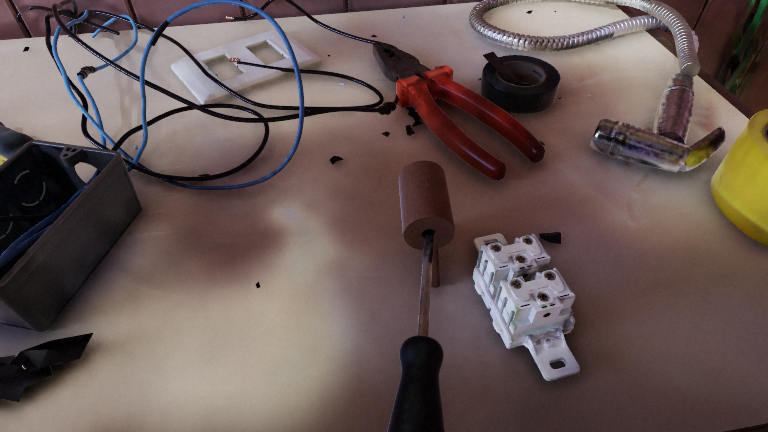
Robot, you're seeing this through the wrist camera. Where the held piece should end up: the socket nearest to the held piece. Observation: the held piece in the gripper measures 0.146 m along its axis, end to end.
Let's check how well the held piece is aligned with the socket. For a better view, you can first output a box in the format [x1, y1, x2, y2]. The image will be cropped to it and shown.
[390, 210, 490, 310]
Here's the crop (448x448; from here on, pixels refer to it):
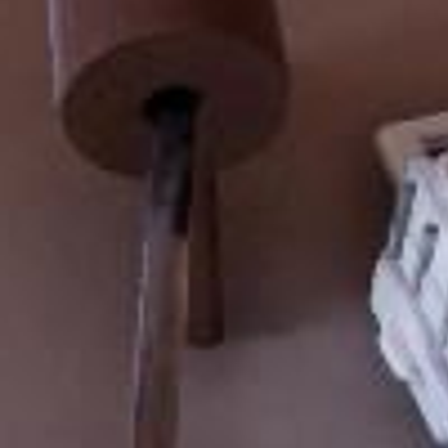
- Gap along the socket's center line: 1.0 mm
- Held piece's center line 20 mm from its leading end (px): (167, 246)
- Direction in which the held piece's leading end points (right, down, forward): [0.11, -0.69, 0.71]
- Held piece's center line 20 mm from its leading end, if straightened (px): (194, 251)
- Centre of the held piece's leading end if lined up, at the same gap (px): (176, 115)
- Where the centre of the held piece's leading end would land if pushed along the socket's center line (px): (175, 106)
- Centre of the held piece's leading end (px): (176, 113)
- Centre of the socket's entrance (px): (175, 108)
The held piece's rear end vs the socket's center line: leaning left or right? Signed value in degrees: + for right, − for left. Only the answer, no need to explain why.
-8
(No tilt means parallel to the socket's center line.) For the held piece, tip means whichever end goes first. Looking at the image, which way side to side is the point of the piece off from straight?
Right
